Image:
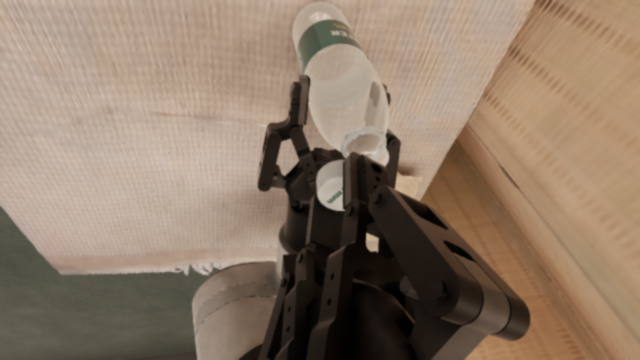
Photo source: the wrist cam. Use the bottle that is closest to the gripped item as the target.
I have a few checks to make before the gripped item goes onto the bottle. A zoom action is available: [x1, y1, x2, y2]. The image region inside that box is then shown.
[250, 70, 430, 250]
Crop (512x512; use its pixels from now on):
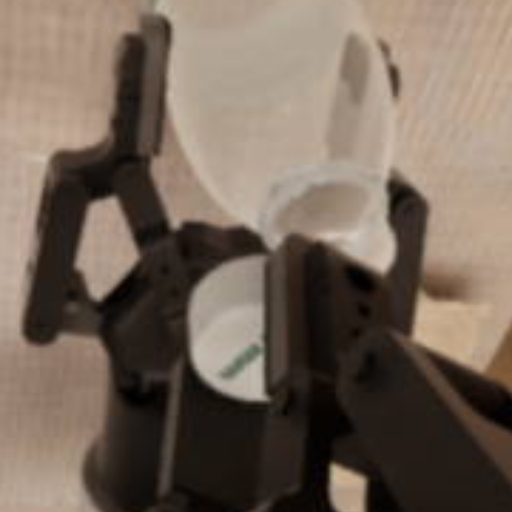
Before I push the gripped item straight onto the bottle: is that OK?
No. Swing the gripped item's rear end 8° to the right and 3° away from the viewer, pivoting on its leading end. Shift the gripped item 19.3 mm to the right and 12.6 mm away from the viewer. Then guide it straight on.
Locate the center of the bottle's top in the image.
(340, 259)
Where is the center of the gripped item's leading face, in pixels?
(263, 308)
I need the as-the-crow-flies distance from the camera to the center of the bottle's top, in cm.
20.6 cm
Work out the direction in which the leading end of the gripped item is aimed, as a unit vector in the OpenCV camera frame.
[0.01, -0.72, 0.70]
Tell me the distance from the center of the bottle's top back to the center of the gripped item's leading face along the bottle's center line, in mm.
19.1
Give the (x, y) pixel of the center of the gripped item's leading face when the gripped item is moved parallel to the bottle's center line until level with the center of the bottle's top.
(247, 247)
